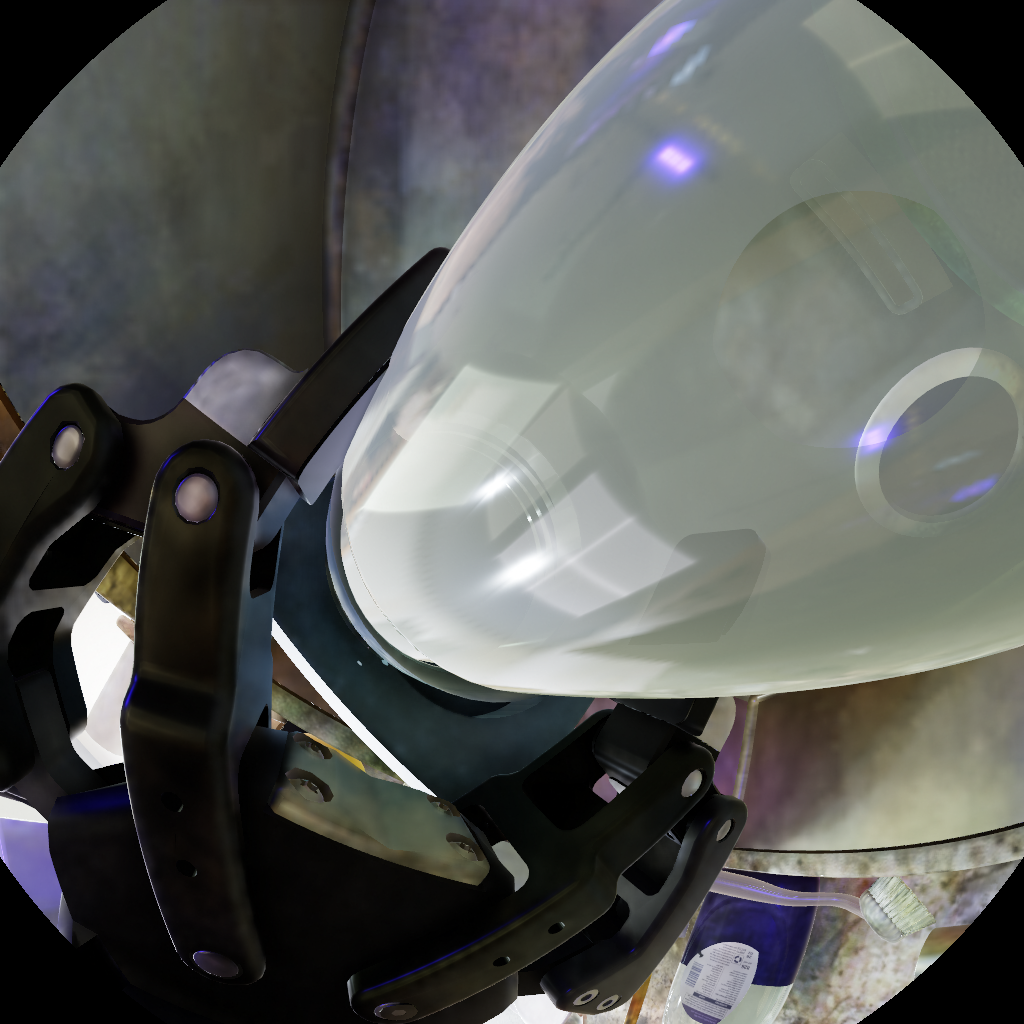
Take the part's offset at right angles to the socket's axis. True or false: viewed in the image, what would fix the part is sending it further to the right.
True
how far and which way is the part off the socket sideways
16.1 mm left
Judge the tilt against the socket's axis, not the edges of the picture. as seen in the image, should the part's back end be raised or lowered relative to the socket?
it should be raised.
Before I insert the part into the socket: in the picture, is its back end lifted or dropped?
Dropped
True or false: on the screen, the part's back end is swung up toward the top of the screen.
False
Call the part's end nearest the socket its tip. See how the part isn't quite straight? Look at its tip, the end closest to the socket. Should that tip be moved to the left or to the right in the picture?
Right
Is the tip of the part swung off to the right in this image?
No.
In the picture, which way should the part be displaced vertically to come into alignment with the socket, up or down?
Down
